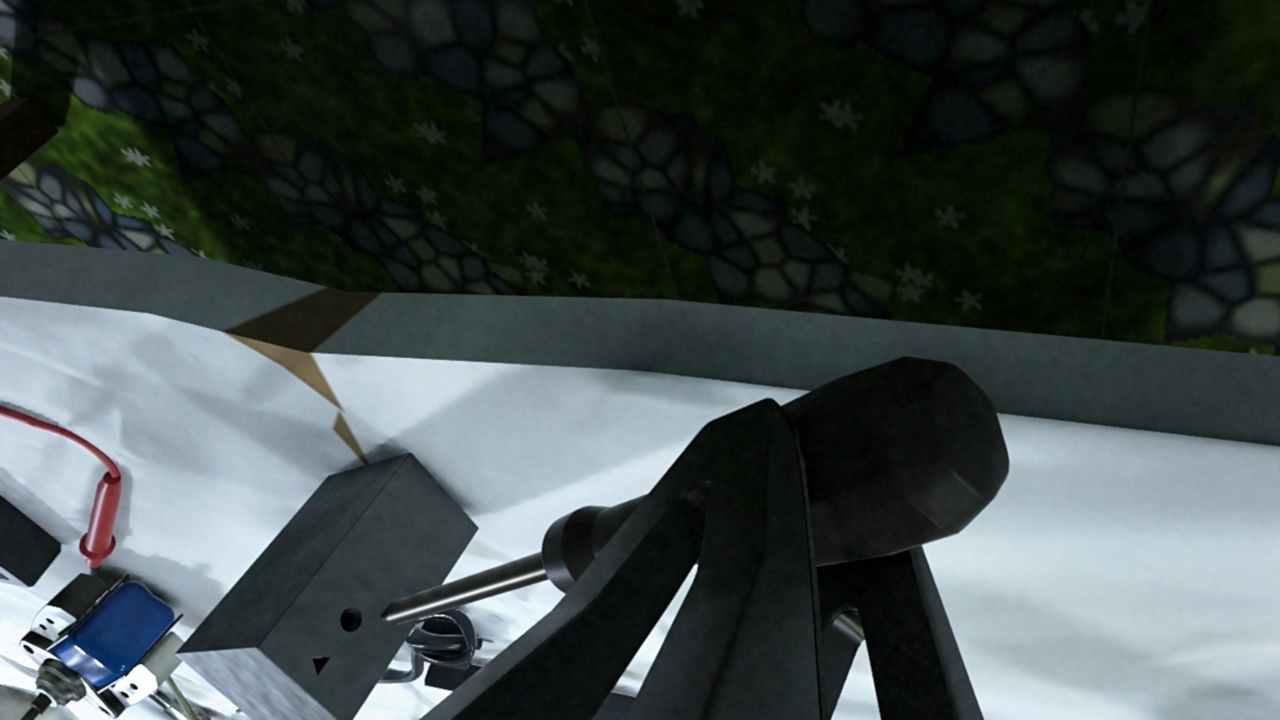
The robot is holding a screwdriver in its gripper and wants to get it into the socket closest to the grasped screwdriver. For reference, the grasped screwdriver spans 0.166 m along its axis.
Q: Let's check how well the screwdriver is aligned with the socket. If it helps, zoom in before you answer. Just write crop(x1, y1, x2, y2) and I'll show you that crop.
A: crop(280, 530, 470, 720)
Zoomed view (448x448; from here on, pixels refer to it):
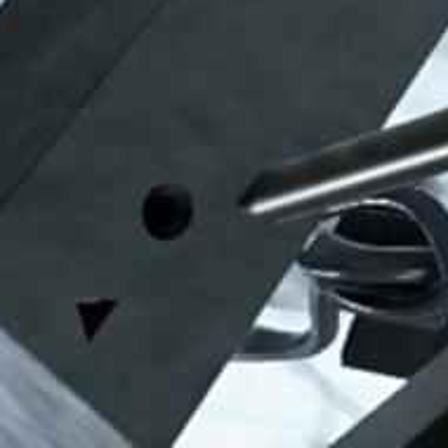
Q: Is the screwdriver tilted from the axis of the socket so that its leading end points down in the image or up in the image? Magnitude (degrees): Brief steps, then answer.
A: Leading end at (245, 204)
30 mm back along its center line: (384, 159)
If it were straight, that would be at (425, 185)
The difference has a component of 30.1 px up in the image
At about 10.61 px/mm, that's 30.1 / 10.61 = 2.8 mm
Its back end leans asin(2.8 / 30) = 5° that way, so its leading end points down in the image
=> 5° down
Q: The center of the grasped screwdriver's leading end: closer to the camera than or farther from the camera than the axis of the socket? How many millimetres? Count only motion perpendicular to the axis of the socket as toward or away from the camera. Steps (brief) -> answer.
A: Leading end at (245, 204), socket at (167, 211)
Gap along the axis ≈ 18.4 mm
Pushed straight in, it lands at (149, 214)
Its miss has a component of 18.4 px closer to the camera
Scale that way ≈ 7.98 px/mm
Offset = 18.4 / 7.98 = 2.3 mm
=> 2.3 mm closer
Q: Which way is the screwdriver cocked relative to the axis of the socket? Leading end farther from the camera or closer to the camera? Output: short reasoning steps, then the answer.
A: If it were straight, the screwdriver would be seen about 34° from end-on
It's seen about 26° from end-on
Its back end leans 34 - 26 = 8° closer to the camera, so its leading end points farther from the camera
=> Farther
